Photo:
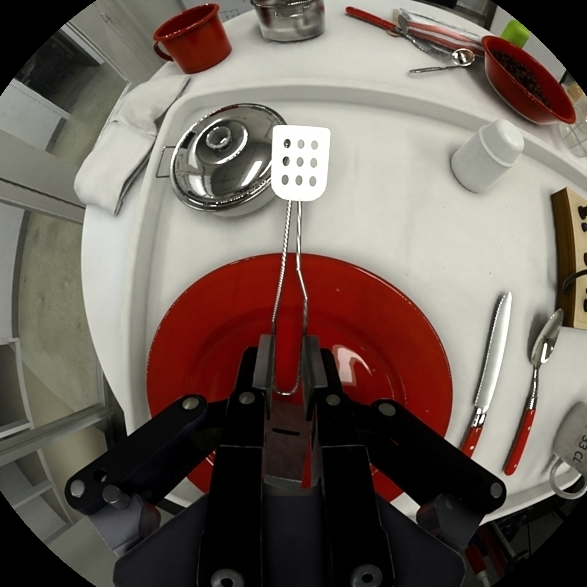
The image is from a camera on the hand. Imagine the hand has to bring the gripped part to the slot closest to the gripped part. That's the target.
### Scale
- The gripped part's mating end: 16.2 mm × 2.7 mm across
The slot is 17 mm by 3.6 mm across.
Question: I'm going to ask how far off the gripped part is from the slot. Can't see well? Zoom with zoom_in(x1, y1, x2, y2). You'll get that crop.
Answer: zoom_in(210, 280, 420, 490)
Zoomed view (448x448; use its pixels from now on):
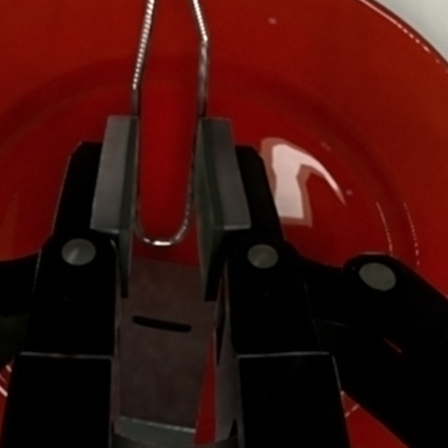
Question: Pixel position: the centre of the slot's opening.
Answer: (161, 324)
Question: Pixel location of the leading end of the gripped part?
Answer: (159, 245)
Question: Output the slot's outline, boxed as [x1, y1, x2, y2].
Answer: [131, 315, 191, 332]
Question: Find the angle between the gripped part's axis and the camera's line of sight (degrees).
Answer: 51°
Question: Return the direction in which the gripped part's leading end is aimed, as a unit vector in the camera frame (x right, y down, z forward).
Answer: [-0.07, 0.96, 0.26]
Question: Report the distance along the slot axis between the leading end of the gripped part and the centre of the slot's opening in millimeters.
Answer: 23.1 mm
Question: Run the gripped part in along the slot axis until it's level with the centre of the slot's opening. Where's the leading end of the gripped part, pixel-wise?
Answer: (154, 303)
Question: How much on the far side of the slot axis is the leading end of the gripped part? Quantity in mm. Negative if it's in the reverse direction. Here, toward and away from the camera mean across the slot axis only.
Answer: 8.1
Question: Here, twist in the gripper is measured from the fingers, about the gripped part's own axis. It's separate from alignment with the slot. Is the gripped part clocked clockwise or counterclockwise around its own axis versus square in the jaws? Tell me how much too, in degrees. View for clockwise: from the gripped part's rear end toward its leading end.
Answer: Clockwise, 1°
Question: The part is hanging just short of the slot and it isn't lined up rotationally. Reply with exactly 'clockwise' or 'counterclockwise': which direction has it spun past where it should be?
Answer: counterclockwise
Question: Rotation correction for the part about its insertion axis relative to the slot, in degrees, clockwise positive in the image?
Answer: +10
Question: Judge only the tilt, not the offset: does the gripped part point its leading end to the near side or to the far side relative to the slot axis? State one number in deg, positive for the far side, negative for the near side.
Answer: -1
